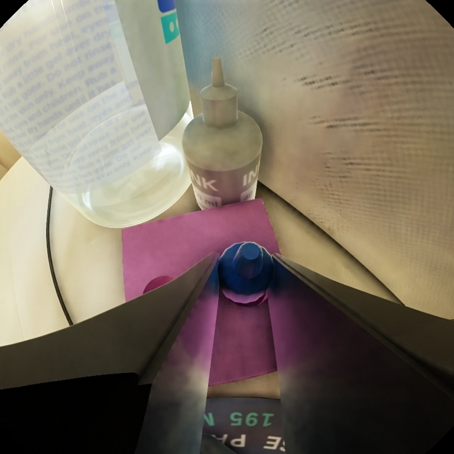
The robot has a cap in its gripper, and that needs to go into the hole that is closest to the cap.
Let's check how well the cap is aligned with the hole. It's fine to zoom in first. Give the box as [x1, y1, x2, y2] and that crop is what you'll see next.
[190, 220, 300, 330]
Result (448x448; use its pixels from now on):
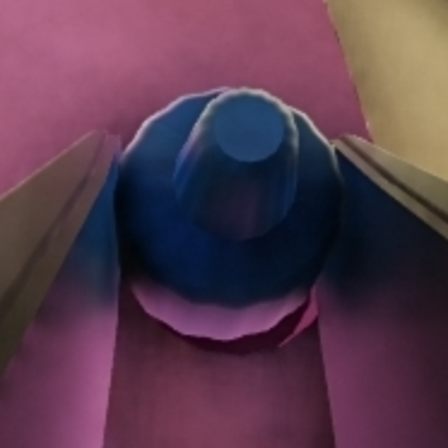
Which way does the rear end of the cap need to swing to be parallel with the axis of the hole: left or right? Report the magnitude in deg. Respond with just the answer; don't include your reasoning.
Left, 1°
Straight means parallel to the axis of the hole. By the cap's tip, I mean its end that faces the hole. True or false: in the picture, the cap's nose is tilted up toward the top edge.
False
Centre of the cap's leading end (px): (220, 234)
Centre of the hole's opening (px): (235, 253)
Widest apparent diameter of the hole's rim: 206 px
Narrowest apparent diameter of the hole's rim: 197 px
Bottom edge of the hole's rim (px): (238, 356)
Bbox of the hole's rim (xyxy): [131, 154, 337, 355]
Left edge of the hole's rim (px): (131, 254)
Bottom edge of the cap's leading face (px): (222, 340)
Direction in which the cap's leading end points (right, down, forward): [0.01, 0.46, 0.89]
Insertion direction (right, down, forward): [0.03, 0.43, 0.90]
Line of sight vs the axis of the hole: 11°
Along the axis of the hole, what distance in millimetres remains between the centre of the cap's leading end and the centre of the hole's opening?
Hard to tell when looking along the axis: probably 0 to 11 mm. A look from the side would settle it.
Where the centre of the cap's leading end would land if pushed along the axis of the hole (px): (216, 251)
